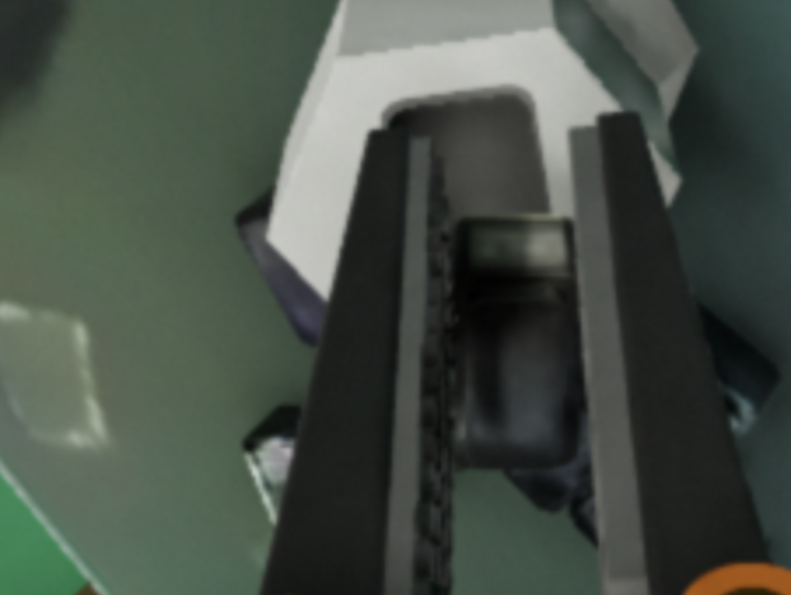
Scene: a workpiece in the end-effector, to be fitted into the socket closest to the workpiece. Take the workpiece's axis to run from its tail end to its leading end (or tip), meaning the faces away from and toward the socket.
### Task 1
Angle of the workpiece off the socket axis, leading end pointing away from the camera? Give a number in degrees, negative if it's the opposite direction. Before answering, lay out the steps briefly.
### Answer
If it were straight, the workpiece would be seen about 31° from end-on
It's seen about 38° from end-on
Its tail end leans 38 - 31 = 7° further from the camera, so its leading end points nearer to the camera
Answer: -7
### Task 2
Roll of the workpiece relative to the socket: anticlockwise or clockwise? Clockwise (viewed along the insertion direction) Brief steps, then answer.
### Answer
Across its leading end, its midline runs from (449, 311) to (577, 310)
Matched to the socket, that would run from (450, 319) to (577, 303)
So it's rolled about 9° clockwise
Answer: Clockwise
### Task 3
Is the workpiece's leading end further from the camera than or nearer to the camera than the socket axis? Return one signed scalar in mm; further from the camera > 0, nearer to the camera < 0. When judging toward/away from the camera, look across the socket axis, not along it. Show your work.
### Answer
Leading end at (513, 311), socket at (474, 211)
Gap along the axis ≈ 16.8 mm
Pushed straight in, it lands at (509, 239)
Its miss has a component of 29.3 px further from the camera
Scale that way ≈ 7.27 px/mm
Offset = 29.3 / 7.27 = 4.0 mm
Answer: 4.0
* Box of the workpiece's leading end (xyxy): [448, 212, 581, 403]
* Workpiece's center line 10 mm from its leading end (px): (515, 368)
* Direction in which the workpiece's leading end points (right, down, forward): [-0.06, -0.52, 0.85]
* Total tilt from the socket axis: 7°
